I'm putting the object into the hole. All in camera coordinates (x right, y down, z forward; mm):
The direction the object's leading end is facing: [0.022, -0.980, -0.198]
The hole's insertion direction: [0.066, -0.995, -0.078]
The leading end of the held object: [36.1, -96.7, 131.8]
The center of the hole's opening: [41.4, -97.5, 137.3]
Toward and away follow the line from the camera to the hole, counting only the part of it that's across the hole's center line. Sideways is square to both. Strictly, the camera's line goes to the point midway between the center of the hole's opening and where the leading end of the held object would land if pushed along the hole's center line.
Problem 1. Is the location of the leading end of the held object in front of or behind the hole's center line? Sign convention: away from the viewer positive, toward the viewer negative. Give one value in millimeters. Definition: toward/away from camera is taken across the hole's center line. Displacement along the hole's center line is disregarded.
-6.6
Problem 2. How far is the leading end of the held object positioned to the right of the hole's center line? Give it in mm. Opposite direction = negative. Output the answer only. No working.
-3.9
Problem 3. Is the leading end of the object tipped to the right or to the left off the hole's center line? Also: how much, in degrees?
1° left
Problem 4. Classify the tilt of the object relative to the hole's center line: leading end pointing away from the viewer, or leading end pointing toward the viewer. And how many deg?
7° toward
